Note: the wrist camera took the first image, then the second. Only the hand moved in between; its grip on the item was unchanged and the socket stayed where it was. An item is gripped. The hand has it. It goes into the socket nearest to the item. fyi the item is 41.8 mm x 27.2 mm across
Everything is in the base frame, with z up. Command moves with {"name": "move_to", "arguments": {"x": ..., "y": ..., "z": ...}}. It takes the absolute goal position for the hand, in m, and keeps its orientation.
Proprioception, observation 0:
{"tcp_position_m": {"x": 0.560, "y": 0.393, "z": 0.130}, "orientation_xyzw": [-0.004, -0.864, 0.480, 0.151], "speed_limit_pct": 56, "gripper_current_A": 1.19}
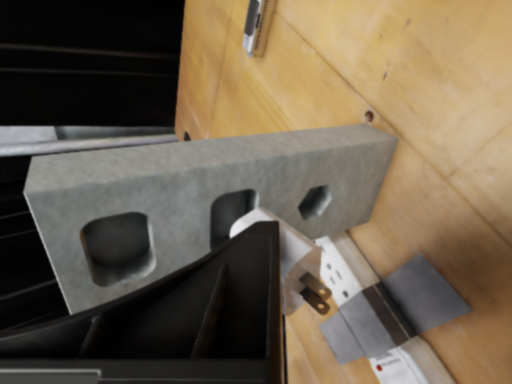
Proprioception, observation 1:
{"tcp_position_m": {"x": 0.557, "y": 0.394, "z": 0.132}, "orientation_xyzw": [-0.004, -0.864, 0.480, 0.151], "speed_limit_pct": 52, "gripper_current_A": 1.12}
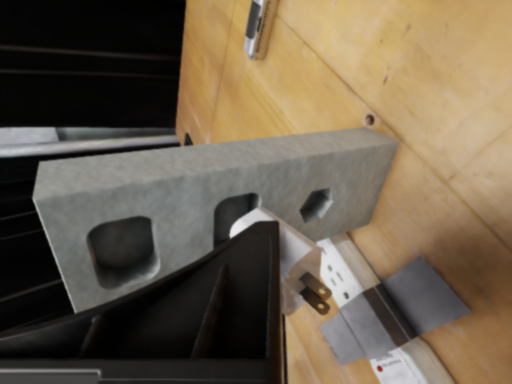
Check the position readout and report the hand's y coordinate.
0.394
